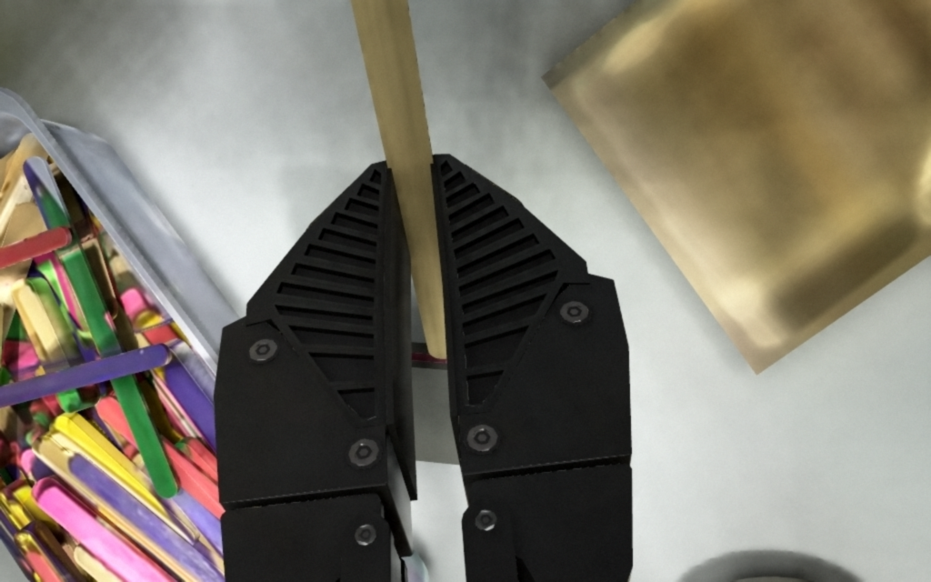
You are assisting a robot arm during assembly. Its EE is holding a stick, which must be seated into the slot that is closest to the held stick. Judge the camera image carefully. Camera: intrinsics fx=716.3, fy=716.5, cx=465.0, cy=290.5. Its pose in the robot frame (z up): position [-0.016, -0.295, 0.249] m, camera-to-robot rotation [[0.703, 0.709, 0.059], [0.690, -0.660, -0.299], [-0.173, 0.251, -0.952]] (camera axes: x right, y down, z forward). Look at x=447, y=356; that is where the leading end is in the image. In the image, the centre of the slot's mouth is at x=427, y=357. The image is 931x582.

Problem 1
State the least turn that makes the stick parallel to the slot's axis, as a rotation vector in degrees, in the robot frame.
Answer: [-4, -3, -1]
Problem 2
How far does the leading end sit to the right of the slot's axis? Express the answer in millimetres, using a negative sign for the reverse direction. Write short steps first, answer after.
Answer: Leading end at x=447, y=356, slot at x=427, y=357
Gap along the axis ≈ 1.0 mm
Pushed straight in, it lands at x=447, y=358
Its miss has a component of 19.2 px to the right
Scale that way ≈ 3.57 px/mm
Offset = 19.2 / 3.57 = 5.4 mm
Answer: +5.4
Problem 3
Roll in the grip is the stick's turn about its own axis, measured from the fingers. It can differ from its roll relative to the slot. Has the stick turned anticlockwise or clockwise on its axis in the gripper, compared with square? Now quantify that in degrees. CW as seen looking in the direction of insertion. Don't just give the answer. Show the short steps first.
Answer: Across its leading end, its midline runs from x=434, y=357 to x=460, y=355
Square in the fingers, that would run from x=434, y=358 to x=460, y=354
So it's rolled about 1° clockwise
Answer: clockwise, 1 degree
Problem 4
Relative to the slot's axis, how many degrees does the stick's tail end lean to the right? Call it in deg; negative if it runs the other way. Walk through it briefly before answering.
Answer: Leading end at x=447, y=356
50 mm back along its center line: x=422, y=226
If it were straight, that would be at x=428, y=214
The difference has a component of 7.6 px to the left
At about 4.38 px/mm, that's 7.6 / 4.38 = 1.7 mm
Its tail end leans asin(1.7 / 50) = 2° that way, so its leading end points to the right
Answer: -2
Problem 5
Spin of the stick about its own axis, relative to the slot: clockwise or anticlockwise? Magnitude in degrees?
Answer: anticlockwise, 12 degrees
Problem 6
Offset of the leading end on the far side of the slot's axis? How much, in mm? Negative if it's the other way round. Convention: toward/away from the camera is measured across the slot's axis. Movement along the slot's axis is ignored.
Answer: -1.4
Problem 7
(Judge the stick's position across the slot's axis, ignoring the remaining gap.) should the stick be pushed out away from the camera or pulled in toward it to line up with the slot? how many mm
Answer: pushed out away from the camera, 1.4 mm
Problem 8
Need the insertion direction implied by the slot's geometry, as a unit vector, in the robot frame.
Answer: [0.60, -0.63, -0.49]
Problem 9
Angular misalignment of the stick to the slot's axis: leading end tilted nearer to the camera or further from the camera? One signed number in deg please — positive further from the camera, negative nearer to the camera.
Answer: +4
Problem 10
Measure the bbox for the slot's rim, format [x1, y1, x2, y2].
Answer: [408, 352, 447, 362]
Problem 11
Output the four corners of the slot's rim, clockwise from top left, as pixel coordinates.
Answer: x=410, y=352, x=447, y=355, x=445, y=362, x=408, y=359
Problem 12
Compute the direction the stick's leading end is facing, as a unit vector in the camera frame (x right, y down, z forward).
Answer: [0.09, 0.66, 0.75]
